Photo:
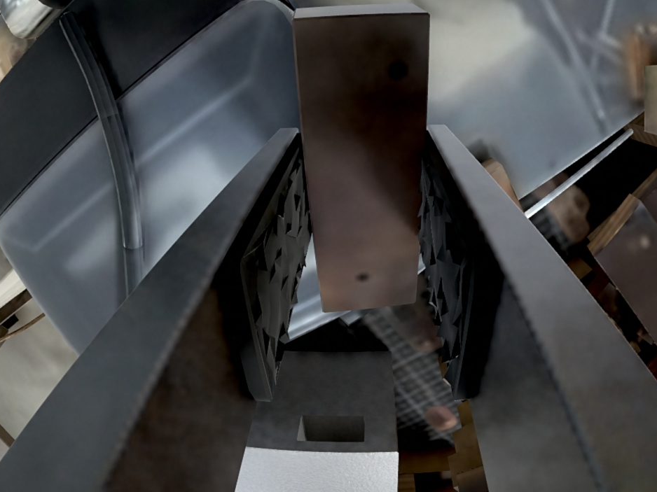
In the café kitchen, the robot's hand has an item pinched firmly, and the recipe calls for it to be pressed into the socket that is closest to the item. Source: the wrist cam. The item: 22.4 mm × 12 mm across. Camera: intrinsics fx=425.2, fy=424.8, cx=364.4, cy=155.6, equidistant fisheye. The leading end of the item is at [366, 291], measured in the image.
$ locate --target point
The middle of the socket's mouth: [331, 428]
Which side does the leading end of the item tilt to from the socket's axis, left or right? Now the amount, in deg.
Right, 1 deg
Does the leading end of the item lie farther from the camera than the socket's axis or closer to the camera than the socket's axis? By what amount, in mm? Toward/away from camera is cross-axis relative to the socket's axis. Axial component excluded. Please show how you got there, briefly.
Leading end at [366, 291], socket at [331, 428]
Gap along the axis ≈ 68.7 mm
Pushed straight in, it lands at [372, 460]
Its miss has a component of 34.3 px closer to the camera
Scale that way ≈ 2.07 px/mm
Offset = 34.3 / 2.07 = 16.6 mm
Answer: Closer, 16.6 mm
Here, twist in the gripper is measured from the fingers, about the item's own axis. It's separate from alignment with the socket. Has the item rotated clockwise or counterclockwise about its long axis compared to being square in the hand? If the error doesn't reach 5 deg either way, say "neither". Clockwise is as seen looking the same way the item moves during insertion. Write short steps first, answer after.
Across its leading end, its midline runs from [321, 296] to [410, 286]
Square in the fingers, that would run from [321, 292] to [411, 290]
So it's rolled about 7° counterclockwise
Answer: Counterclockwise
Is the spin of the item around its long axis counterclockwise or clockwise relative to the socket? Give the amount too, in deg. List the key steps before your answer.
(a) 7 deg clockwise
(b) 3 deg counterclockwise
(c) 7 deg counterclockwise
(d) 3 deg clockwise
Across its leading end, its midline runs from [321, 296] to [410, 286]
Matched to the socket, that would run from [321, 292] to [411, 290]
So it's rolled about 7° counterclockwise
Answer: c
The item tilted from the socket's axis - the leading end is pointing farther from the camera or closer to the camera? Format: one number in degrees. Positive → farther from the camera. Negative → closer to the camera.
16
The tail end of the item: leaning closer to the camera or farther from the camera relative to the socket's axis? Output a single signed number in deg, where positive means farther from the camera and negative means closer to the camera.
-16
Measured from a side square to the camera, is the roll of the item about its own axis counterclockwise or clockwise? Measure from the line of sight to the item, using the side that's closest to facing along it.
Counterclockwise
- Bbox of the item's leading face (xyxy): [320, 270, 415, 314]
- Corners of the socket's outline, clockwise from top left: [301, 415], [364, 416], [364, 442], [296, 440]
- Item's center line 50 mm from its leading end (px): [360, 99]
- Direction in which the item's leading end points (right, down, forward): [0.02, 0.88, 0.47]
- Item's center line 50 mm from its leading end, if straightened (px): [359, 85]
